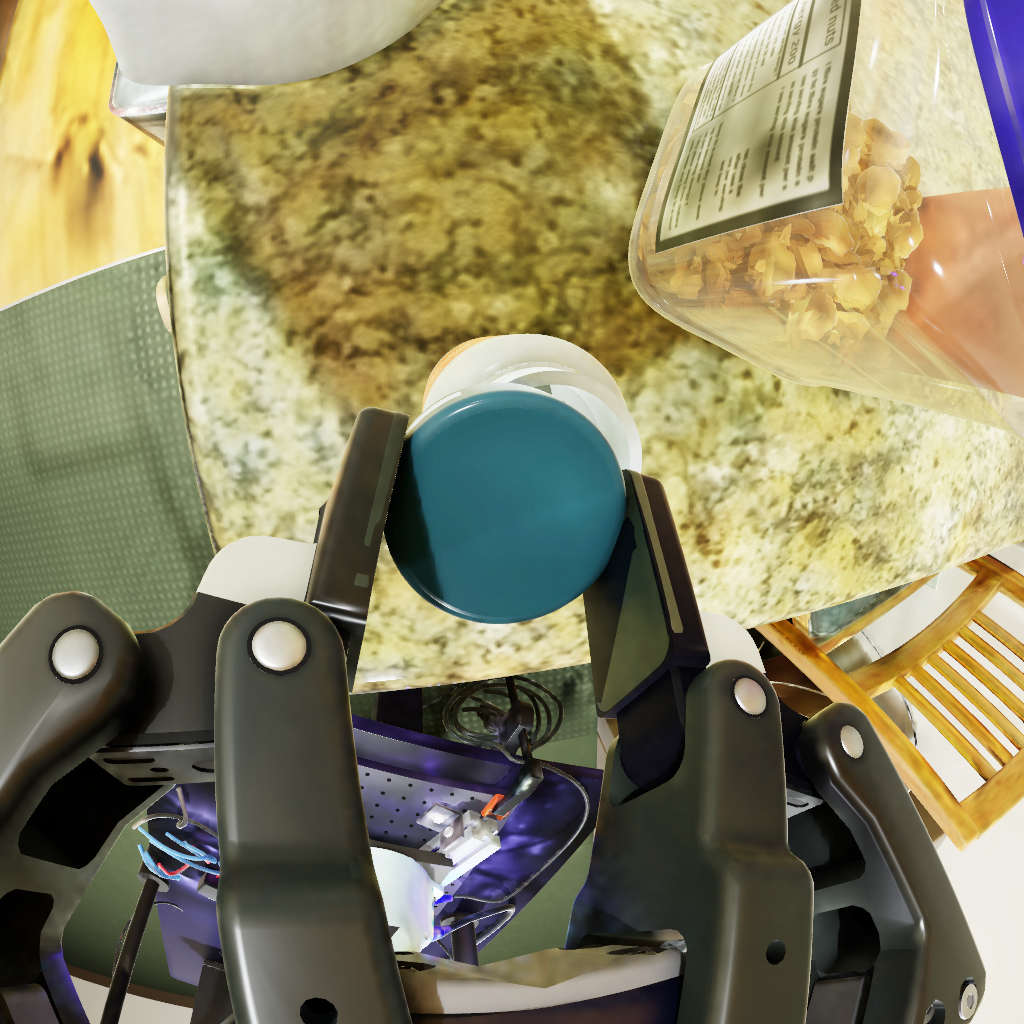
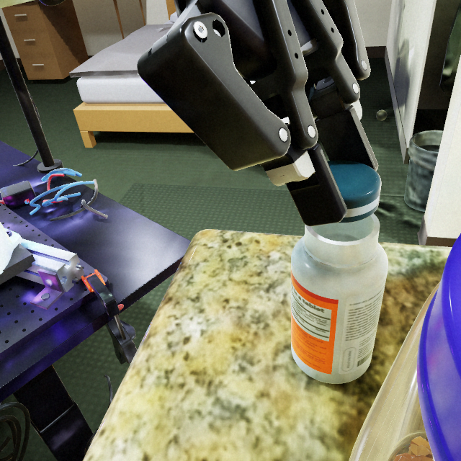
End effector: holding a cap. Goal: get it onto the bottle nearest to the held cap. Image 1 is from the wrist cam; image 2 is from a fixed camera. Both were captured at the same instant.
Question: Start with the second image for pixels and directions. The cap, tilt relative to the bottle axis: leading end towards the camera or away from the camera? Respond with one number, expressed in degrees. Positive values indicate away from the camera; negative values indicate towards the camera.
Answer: 0.0
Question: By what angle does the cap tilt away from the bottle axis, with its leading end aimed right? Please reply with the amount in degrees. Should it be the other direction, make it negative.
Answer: 0.8
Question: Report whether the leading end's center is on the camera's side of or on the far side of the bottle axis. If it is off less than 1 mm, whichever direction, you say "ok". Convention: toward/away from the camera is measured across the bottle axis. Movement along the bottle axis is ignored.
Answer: Far side
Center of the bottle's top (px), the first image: (552, 467)
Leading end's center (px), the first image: (497, 492)
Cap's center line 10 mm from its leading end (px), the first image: (505, 511)
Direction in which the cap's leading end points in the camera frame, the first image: [-0.16, -0.33, 0.93]
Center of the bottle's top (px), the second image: (341, 222)
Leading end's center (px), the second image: (338, 201)
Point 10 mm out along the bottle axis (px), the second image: (343, 205)
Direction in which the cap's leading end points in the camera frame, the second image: [0.10, 0.80, 0.60]
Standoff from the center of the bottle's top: 5.1 mm
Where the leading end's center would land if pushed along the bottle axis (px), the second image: (338, 209)
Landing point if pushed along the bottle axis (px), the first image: (494, 484)
